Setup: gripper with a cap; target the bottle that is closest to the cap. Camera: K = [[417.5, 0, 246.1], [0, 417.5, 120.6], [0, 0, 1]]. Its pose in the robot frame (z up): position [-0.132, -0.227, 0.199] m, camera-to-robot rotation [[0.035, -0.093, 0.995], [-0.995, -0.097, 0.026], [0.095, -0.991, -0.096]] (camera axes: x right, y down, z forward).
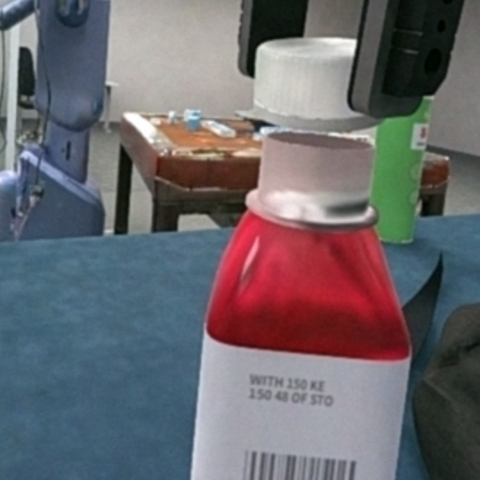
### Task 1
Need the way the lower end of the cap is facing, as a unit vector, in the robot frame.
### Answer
[0.23, -0.08, -0.97]
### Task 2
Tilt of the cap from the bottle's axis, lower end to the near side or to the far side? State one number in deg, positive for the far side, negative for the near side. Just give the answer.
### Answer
14
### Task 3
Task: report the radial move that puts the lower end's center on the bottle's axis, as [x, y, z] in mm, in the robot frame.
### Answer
[-2.0, -0.7, 0.0]
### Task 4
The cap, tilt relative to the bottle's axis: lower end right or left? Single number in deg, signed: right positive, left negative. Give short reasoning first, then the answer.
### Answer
Lower end at (319, 110)
10 mm back along its center line: (321, 78)
If it were straight, that would be at (322, 77)
The difference has a component of 1.6 px left
At about 3.33 px/mm, that's 1.6 / 3.33 = 0.5 mm
Its top leans asin(0.5 / 10) = 3° that way, so its lower end points right
=> 3
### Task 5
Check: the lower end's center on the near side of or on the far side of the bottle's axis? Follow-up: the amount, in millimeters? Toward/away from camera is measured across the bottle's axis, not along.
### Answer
Unclear from this view: somewhere between 6.0 mm to the near side and 9.0 mm to the far side. I'd look again from closer, or from another side.
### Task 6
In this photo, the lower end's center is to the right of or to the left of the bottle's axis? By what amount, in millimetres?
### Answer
left, 1.0 mm
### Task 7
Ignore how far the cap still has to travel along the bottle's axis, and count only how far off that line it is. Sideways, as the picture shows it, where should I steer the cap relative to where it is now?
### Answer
Further right
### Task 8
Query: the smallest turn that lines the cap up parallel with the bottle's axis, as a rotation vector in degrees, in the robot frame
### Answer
[5, 13, 0]
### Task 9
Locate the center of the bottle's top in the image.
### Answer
(319, 139)
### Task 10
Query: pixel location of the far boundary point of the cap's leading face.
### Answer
(320, 93)
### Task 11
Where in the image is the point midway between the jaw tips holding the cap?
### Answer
(319, 74)
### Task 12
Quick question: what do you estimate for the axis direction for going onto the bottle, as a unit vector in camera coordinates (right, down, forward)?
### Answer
[-0.09, 0.99, 0.10]
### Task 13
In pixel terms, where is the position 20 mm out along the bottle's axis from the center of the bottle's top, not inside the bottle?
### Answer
(326, 74)
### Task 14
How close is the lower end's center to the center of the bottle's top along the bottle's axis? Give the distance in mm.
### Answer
8.9 mm
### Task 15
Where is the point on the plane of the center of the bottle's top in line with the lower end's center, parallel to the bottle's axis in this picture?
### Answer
(316, 138)
